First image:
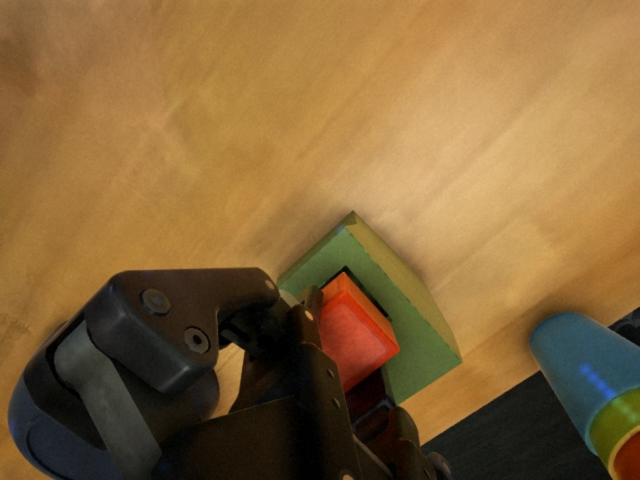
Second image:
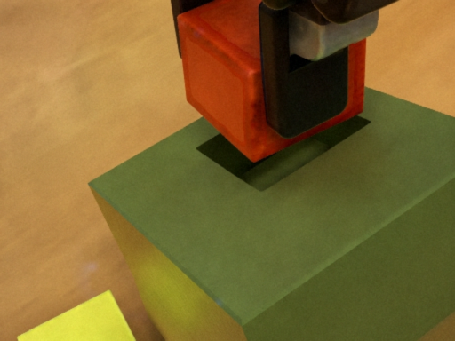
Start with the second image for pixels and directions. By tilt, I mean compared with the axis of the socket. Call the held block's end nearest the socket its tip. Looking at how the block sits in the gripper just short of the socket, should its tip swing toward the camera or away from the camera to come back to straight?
Its tip should swing 8° toward the camera.
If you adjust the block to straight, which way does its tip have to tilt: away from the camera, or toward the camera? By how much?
Toward the camera, 8 degrees
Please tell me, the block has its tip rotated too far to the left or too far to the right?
Too far to the left.
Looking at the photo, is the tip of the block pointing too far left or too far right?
It's pointing too far left.
